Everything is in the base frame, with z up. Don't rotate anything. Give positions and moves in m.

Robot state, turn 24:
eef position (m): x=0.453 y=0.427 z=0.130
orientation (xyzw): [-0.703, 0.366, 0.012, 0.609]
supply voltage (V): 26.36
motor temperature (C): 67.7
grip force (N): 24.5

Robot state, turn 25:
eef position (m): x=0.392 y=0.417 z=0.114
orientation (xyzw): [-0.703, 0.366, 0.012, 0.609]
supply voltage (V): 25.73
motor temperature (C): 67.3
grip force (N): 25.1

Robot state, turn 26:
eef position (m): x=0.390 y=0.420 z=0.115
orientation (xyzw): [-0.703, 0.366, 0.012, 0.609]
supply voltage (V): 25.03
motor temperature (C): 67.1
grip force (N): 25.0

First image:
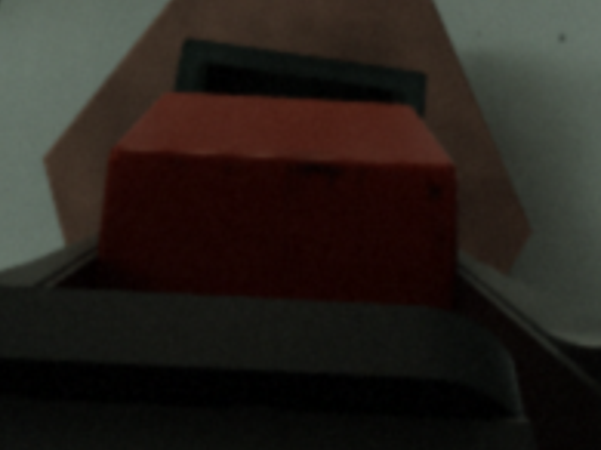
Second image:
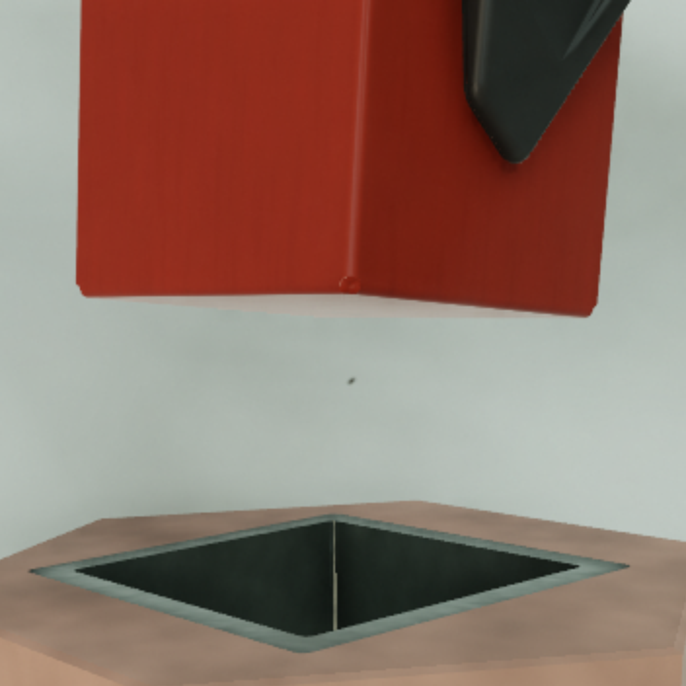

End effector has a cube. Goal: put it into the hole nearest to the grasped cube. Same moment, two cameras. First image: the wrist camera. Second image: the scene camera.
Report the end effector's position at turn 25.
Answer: x=0.392 y=0.417 z=0.114
